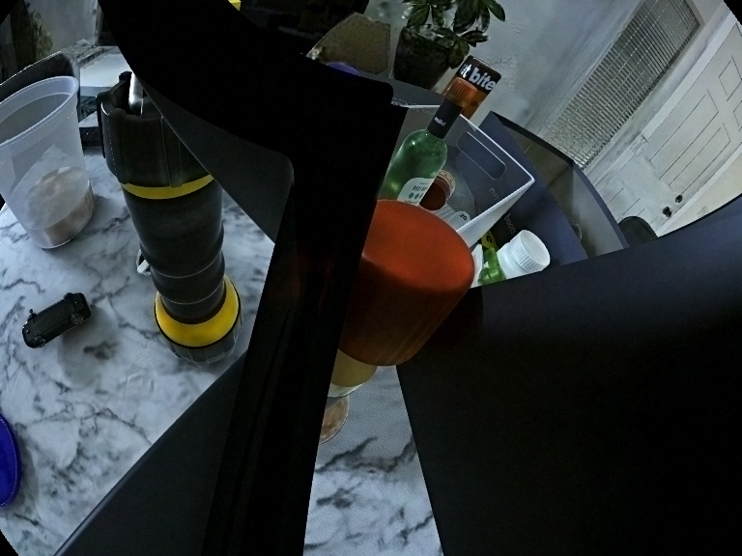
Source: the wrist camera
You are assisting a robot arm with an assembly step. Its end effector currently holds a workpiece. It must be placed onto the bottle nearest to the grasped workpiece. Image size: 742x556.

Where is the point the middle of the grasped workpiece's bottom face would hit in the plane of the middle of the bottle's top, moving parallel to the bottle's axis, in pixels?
(340, 354)
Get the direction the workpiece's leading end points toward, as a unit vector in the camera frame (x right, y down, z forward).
[-0.33, 0.67, 0.67]
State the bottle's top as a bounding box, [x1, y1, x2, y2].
[309, 319, 378, 386]
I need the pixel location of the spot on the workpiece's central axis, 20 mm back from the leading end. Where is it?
(413, 246)
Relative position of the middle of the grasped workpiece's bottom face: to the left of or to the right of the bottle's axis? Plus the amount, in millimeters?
Left, 1.3 mm
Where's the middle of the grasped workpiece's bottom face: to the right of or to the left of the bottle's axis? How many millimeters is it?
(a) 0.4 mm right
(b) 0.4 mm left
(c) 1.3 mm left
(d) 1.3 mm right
c
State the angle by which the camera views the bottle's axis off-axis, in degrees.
25 deg
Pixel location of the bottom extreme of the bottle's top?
(344, 387)
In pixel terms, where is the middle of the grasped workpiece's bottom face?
(373, 316)
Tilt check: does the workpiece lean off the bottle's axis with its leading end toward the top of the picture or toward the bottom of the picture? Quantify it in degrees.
Down, 10 deg
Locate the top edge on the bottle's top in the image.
(346, 319)
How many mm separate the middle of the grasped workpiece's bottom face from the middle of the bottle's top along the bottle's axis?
25.3 mm
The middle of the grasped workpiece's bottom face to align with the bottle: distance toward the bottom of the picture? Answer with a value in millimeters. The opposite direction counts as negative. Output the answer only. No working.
-1.1
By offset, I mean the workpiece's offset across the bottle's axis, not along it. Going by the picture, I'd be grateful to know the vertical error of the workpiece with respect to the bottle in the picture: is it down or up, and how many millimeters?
Down, 1.1 mm
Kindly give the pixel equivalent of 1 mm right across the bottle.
3.4
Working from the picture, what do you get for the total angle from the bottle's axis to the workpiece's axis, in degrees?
10 deg
